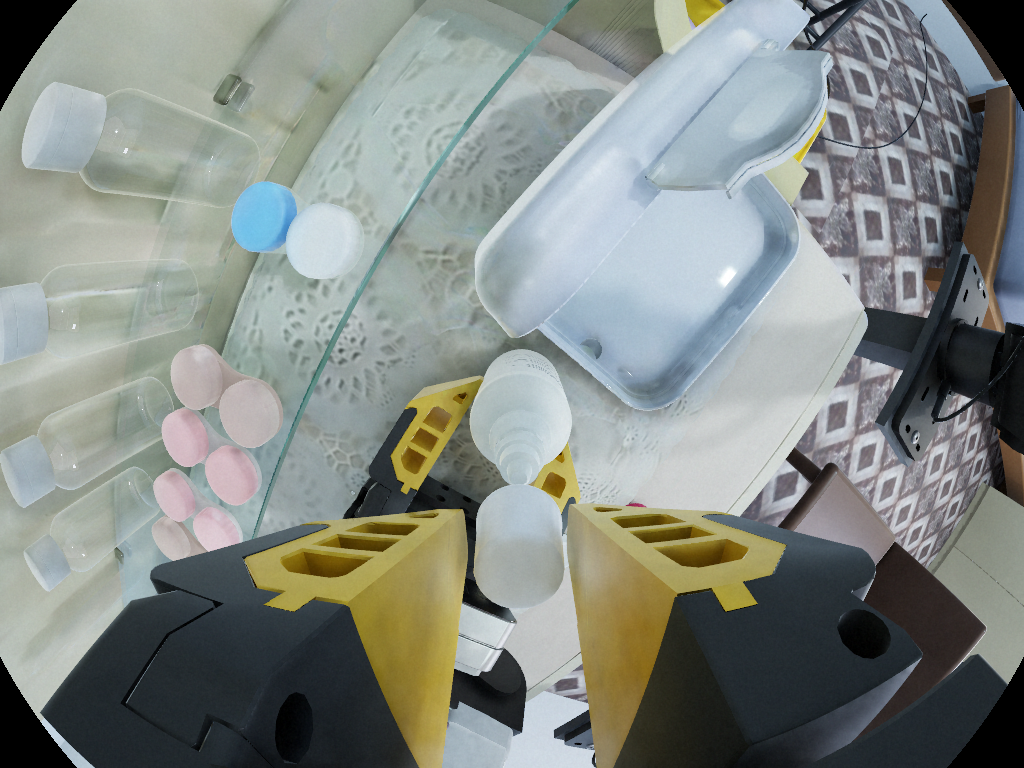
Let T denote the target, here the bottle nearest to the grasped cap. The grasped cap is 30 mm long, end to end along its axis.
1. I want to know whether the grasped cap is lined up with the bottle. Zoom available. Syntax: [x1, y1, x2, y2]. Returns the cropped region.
[420, 430, 610, 620]
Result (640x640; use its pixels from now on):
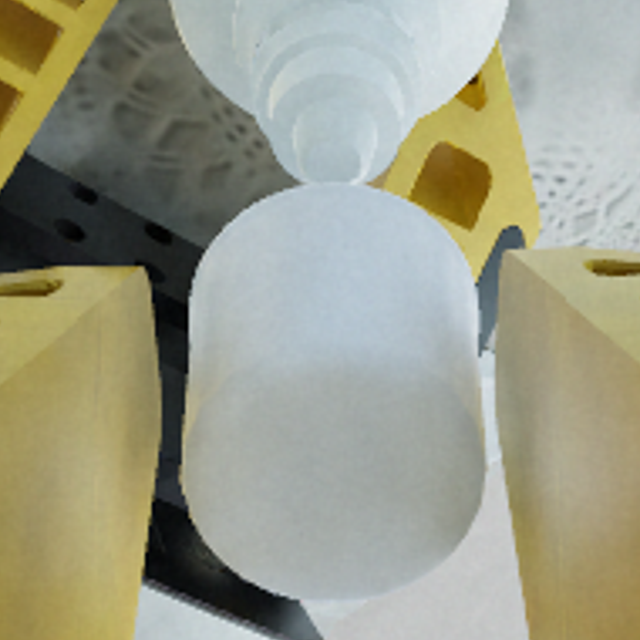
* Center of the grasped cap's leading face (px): [333, 317]
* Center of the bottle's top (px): [334, 163]
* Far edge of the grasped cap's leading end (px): [333, 443]
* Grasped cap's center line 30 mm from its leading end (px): [333, 486]
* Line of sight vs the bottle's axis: 28°
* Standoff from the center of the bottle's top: 14.3 mm

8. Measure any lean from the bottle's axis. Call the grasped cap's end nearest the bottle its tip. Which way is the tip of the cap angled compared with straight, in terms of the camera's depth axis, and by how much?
Away from the camera, 13°

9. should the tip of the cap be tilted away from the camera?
no

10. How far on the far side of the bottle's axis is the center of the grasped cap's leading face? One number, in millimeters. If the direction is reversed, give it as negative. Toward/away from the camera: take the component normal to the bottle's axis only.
7.5

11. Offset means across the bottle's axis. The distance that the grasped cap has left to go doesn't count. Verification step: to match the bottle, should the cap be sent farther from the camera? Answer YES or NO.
NO

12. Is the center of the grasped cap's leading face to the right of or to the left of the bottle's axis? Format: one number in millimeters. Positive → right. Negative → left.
0.0
